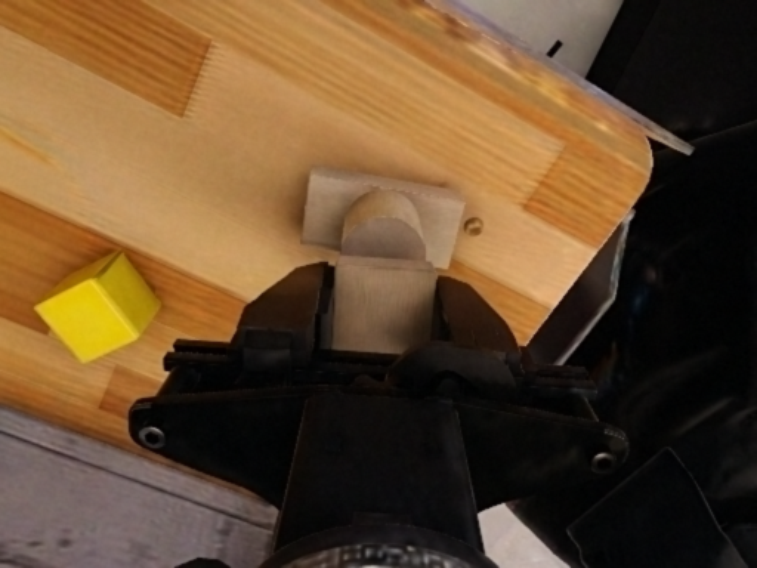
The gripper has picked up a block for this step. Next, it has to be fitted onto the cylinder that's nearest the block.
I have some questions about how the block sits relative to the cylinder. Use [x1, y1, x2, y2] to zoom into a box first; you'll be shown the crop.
[220, 160, 470, 410]
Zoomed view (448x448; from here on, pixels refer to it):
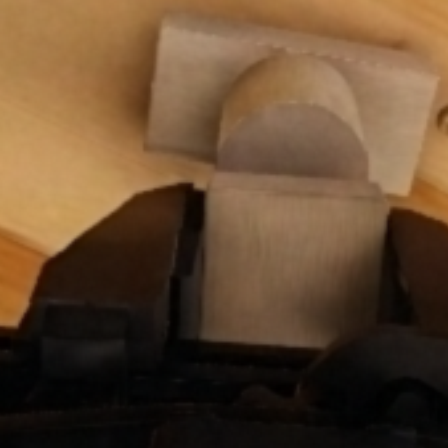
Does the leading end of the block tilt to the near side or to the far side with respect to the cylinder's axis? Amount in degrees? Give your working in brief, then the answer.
If it were straight, the block would be seen about 28° from end-on
It's seen about 14° from end-on
Its rear end leans 28 - 14 = 14° to the near side, so its leading end points to the far side
Answer: far side, 14°
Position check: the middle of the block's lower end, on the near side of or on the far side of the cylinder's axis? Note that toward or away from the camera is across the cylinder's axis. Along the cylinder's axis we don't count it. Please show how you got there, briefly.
Leading end at [290, 260], cylinder at [292, 174]
Gap along the axis ≈ 18.1 mm
Pushed straight on, it lands at [288, 216]
Its miss has a component of 42.2 px to the far side
Scale that way ≈ 4.73 px/mm
Offset = 42.2 / 4.73 = 8.9 mm
Answer: far side
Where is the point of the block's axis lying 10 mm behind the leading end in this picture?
[290, 275]
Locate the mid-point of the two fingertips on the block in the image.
[291, 256]
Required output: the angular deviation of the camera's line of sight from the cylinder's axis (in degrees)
23°
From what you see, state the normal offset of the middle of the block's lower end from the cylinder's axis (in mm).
8.9 mm
